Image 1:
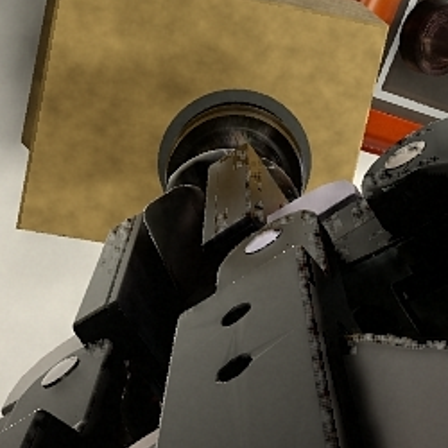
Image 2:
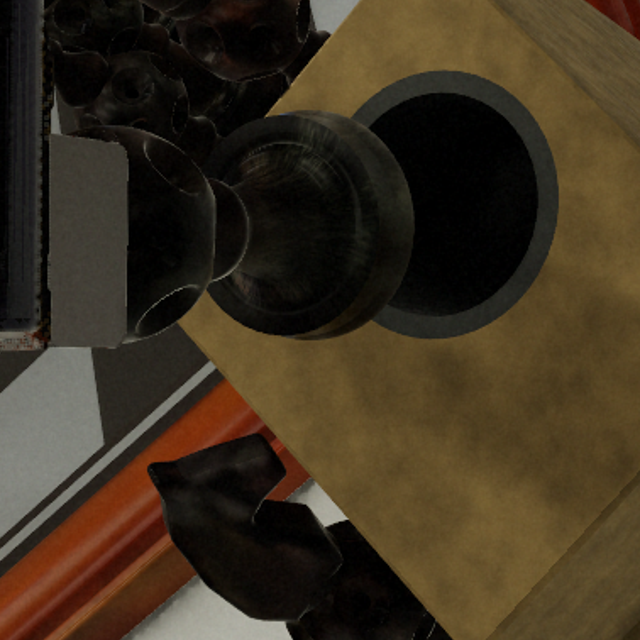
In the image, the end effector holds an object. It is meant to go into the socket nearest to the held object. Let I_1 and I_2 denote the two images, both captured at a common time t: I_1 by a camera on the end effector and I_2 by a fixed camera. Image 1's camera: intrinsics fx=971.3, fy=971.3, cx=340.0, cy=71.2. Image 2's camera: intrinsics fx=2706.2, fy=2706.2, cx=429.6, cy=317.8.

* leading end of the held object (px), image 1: [236, 172]
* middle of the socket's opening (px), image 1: [235, 163]
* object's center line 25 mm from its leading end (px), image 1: [231, 200]
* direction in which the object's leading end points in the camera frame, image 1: [-0.07, -0.11, 0.99]
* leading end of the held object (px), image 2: [315, 225]
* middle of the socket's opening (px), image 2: [435, 204]
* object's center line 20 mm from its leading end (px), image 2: [237, 225]
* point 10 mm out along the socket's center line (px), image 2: [402, 197]
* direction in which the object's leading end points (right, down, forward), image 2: [0.45, -0.03, 0.89]
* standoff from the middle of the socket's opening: 28.2 mm
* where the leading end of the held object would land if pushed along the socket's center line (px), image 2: [415, 243]
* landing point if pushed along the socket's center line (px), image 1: [234, 139]

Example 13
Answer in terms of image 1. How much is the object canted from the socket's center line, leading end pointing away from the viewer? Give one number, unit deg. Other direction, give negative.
4

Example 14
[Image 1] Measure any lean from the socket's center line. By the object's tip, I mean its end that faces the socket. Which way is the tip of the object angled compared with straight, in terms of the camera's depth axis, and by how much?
Away from the camera, 4°

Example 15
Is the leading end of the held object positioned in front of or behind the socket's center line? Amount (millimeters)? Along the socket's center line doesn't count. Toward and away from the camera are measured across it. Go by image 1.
in front, 6.2 mm

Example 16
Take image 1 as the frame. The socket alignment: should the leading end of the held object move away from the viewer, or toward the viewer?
away
